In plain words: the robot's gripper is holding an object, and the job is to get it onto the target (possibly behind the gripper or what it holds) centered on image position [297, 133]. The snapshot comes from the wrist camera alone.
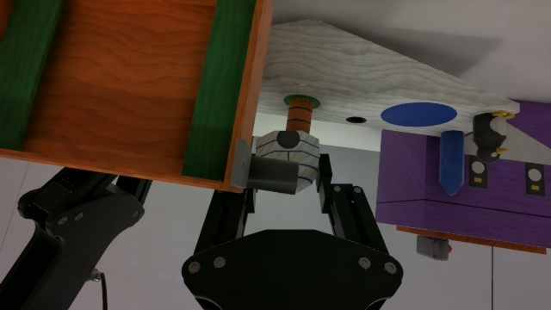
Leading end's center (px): (287, 144)
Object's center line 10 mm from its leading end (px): (287, 158)
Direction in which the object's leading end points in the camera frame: [0.00, -0.93, 0.38]
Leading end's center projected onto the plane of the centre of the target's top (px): (288, 132)
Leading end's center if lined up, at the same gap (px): (295, 145)
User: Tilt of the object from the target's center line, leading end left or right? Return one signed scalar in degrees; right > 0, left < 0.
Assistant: -8.4
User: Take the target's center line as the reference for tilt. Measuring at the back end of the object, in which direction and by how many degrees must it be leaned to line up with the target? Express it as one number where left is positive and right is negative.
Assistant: +8.4°
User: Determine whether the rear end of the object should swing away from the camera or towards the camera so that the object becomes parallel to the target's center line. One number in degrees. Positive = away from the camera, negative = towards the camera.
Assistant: 11.0
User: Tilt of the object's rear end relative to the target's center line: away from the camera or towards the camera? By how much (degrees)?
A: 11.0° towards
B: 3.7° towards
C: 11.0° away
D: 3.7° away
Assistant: A
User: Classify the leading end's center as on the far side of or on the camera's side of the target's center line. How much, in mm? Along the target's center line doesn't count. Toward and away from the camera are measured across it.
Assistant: Can't tell exactly from this view: probably between 6 mm to the camera's side and 4 mm to the far side. A closer look or another angle would help.
